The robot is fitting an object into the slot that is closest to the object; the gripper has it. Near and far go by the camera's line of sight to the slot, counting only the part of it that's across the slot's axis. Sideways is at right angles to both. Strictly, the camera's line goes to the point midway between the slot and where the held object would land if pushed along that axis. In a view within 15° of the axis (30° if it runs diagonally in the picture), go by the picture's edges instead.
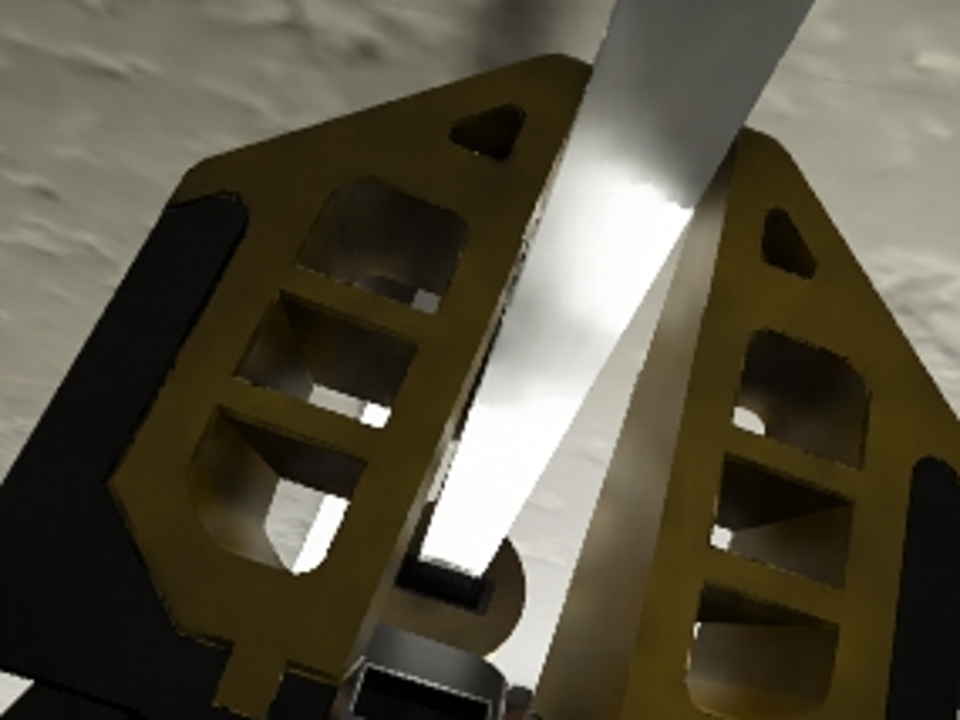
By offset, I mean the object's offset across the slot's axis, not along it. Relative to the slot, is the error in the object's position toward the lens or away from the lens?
Away from the lens
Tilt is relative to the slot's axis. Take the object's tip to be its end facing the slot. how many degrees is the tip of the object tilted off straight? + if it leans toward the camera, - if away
-6°
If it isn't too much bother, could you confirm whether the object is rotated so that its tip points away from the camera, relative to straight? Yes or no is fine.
Yes
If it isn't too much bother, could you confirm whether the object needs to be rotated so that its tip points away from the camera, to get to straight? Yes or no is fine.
No
